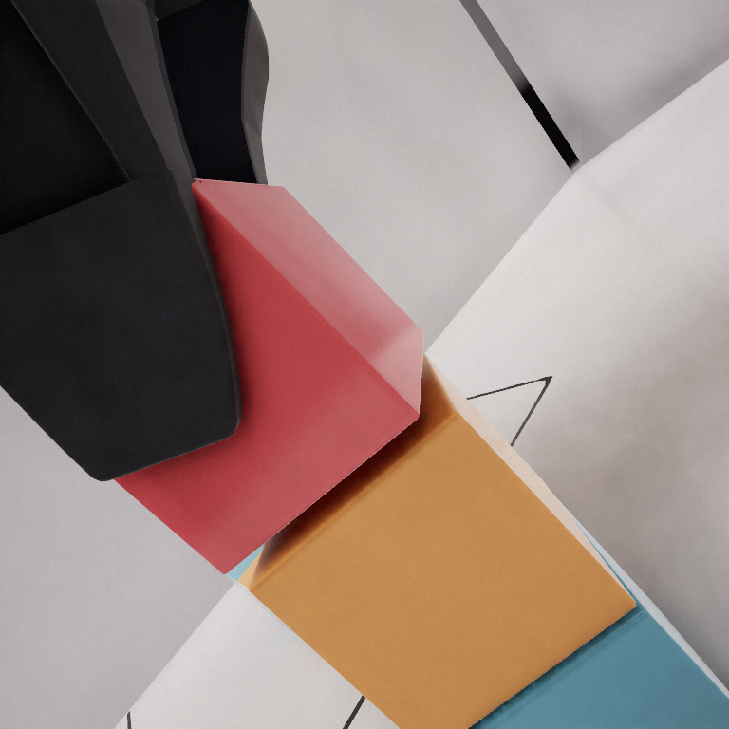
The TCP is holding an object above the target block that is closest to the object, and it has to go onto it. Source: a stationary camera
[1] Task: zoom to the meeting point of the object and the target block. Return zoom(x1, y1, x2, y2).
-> zoom(150, 289, 590, 729)
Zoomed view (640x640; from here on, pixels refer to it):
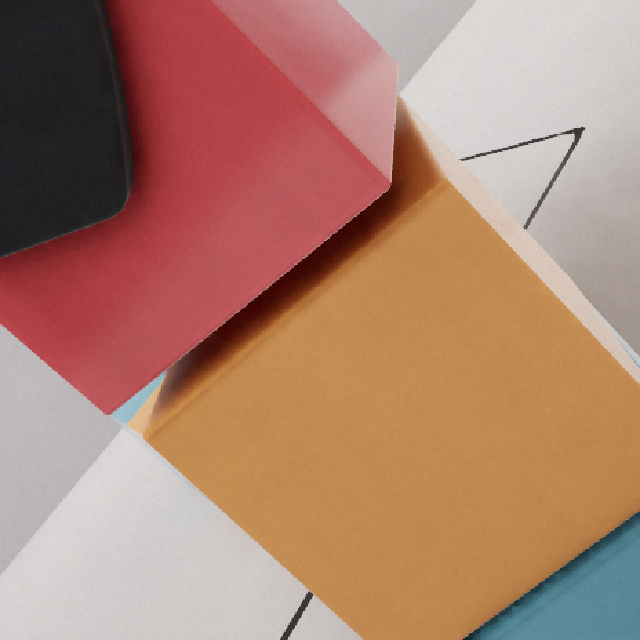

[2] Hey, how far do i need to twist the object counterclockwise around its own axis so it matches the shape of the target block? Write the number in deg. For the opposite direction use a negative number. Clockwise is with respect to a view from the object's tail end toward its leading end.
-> 9.5

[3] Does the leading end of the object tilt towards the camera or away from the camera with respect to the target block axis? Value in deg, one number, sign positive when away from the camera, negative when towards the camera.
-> -0.5

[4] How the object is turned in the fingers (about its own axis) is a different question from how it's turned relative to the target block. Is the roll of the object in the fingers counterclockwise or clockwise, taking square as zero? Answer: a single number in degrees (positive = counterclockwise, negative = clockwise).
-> -9.0

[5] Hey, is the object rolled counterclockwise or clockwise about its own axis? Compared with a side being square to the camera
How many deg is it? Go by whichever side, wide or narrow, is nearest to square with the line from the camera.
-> Clockwise, 27.0°

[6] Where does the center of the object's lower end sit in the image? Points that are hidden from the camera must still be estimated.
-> [275, 218]

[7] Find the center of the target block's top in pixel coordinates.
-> [292, 234]

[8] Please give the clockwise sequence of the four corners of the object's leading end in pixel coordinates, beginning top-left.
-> [209, 234], [401, 66], [394, 188], [106, 421]

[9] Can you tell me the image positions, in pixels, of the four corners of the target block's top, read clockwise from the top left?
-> [202, 267], [398, 92], [446, 176], [135, 443]

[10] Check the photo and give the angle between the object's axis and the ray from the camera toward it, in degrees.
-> 78.0°

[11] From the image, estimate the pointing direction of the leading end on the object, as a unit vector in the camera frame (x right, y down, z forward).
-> [0.70, 0.70, 0.14]

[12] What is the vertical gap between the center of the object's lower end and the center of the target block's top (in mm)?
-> 2.9 mm

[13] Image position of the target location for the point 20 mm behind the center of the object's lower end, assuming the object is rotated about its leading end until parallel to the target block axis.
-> [156, 99]

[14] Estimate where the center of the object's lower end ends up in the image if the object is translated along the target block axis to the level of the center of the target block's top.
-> [291, 235]

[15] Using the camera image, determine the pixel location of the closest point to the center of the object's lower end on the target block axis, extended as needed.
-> [275, 217]
